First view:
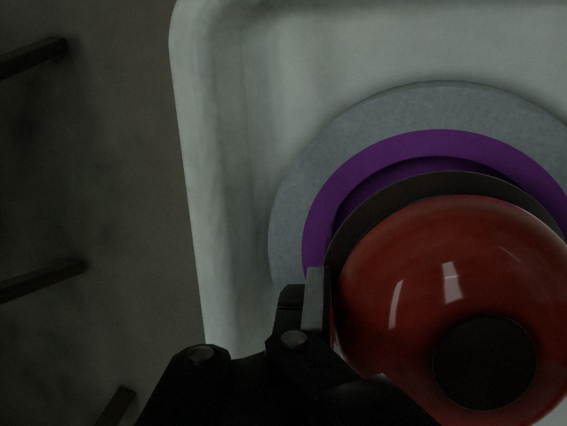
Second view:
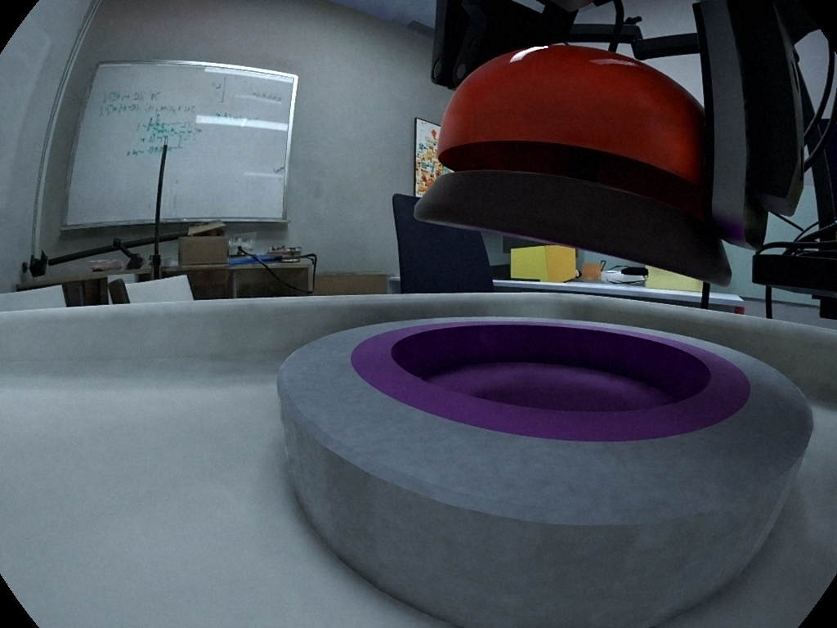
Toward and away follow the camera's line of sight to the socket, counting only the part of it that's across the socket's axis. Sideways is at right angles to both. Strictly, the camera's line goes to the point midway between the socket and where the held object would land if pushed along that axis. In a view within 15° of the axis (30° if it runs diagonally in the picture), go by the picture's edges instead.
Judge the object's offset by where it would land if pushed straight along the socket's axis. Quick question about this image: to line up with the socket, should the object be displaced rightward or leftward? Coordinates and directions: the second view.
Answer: It should be displaced leftward.

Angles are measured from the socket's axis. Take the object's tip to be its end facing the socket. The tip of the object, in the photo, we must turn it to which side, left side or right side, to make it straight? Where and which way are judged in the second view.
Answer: right

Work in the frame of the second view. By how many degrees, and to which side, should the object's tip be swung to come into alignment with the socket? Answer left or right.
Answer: 10 degrees, right

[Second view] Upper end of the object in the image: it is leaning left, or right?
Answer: right

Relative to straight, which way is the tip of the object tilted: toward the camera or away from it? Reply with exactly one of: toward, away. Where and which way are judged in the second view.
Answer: away

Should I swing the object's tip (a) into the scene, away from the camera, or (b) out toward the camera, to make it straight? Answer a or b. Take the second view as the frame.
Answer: b
